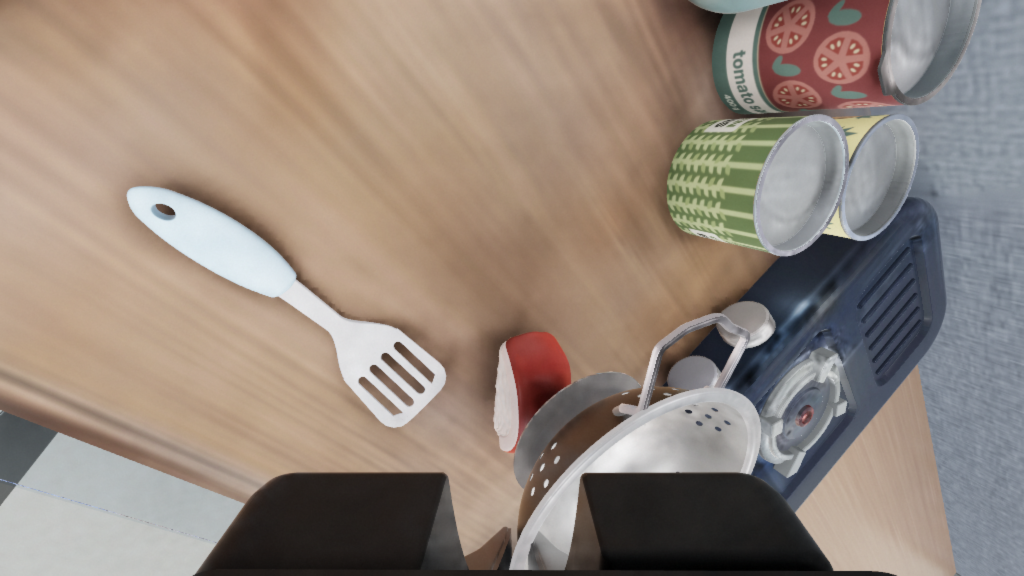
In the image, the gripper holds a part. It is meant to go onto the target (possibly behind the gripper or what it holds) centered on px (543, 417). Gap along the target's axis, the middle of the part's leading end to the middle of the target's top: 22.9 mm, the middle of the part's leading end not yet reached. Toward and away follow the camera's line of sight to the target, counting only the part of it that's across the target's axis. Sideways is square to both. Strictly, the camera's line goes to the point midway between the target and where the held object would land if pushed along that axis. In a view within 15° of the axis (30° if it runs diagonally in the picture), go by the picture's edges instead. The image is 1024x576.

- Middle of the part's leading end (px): (582, 435)
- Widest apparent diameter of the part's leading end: 155 px
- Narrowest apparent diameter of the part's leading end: 92 px
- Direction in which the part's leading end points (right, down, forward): [-0.43, -0.41, 0.80]
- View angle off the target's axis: 46 degrees
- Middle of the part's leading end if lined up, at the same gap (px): (572, 449)
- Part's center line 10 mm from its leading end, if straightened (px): (597, 451)
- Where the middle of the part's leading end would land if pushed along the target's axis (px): (552, 404)
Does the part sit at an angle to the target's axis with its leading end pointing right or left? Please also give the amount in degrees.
4 degrees right
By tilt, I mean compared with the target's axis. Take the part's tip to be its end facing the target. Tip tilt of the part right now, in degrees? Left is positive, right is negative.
-4°
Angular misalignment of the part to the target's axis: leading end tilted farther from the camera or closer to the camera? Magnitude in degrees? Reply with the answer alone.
6 degrees closer
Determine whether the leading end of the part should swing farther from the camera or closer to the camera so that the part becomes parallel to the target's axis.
Farther
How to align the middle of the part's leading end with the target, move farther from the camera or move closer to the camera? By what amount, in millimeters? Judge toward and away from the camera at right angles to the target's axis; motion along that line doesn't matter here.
1.7 mm farther
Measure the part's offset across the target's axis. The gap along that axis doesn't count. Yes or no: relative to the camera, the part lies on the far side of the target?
No
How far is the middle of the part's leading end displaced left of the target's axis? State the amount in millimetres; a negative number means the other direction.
-6.6
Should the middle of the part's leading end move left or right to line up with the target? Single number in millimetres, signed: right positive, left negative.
-6.6
